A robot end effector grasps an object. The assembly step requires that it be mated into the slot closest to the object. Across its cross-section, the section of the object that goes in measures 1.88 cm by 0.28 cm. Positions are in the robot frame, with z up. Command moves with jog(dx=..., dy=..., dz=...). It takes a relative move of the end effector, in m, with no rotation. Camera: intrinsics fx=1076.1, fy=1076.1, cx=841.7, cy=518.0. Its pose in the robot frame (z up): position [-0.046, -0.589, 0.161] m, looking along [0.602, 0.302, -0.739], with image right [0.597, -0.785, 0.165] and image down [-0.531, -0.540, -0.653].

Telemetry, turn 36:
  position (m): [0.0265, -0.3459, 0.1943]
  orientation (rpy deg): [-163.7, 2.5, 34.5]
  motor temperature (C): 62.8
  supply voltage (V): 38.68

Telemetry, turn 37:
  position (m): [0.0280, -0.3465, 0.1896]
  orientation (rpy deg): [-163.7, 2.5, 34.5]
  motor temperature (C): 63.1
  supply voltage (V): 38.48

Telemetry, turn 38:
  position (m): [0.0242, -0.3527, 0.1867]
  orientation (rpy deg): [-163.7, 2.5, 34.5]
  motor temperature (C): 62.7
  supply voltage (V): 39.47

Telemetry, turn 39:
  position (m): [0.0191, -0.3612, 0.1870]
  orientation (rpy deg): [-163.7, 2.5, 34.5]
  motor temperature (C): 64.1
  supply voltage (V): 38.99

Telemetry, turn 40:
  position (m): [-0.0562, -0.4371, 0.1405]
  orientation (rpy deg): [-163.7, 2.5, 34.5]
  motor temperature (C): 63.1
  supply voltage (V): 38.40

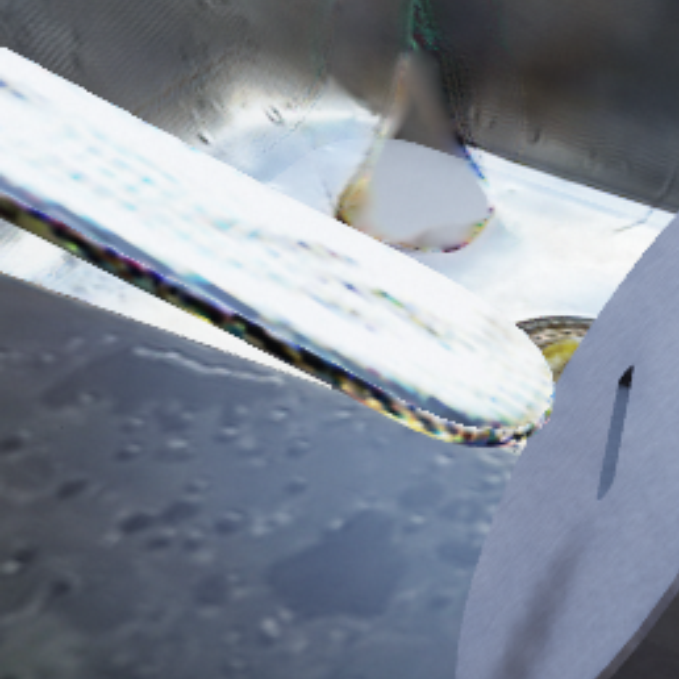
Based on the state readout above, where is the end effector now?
[-0.0562, -0.4371, 0.1405]
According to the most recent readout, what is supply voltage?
38.40 V
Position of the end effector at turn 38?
[0.0242, -0.3527, 0.1867]
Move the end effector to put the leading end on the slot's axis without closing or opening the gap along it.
jog(dx=0.0030, dy=0.0036, dz=-0.0017)
